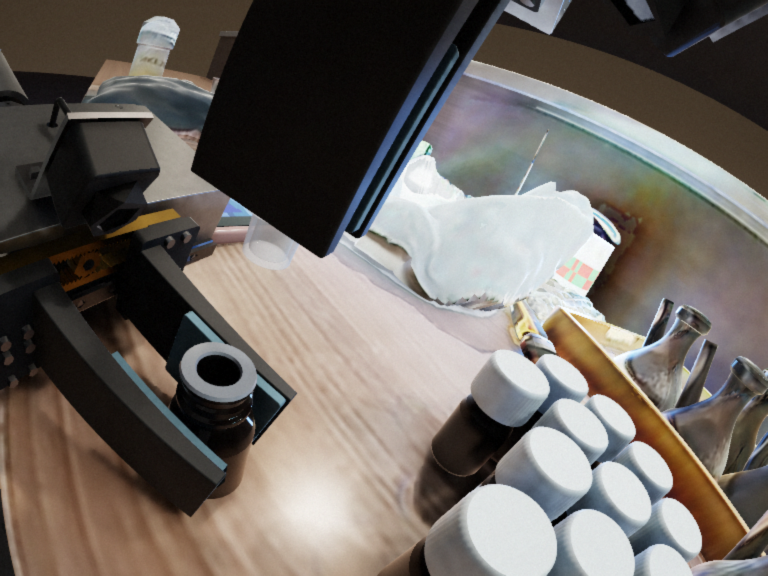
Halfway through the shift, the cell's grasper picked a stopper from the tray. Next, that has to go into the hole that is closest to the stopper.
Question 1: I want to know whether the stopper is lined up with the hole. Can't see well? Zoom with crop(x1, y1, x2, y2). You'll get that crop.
crop(100, 180, 350, 430)
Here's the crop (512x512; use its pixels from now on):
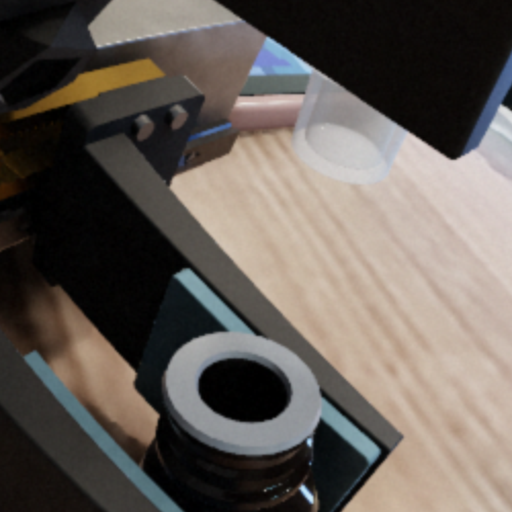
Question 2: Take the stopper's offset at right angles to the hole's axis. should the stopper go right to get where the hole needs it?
no
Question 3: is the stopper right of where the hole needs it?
yes
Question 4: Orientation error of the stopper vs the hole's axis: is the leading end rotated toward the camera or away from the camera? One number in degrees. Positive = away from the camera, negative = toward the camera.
2
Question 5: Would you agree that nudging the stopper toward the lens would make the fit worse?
No
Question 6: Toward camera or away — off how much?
2 mm away from the camera.
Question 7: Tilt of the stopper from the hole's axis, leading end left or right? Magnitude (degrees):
Left, 4 deg
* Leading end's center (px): (340, 155)
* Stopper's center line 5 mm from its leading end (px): (357, 110)
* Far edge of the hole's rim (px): (250, 354)
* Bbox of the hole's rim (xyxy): [197, 352, 289, 420]
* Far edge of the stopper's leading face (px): (345, 132)
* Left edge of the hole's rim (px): (198, 374)
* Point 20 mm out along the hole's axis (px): (272, 244)
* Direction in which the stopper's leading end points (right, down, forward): [-0.46, 0.79, 0.41]
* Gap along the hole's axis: 31 mm
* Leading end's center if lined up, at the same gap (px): (294, 152)
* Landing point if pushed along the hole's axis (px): (281, 382)
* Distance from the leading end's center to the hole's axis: 5 mm
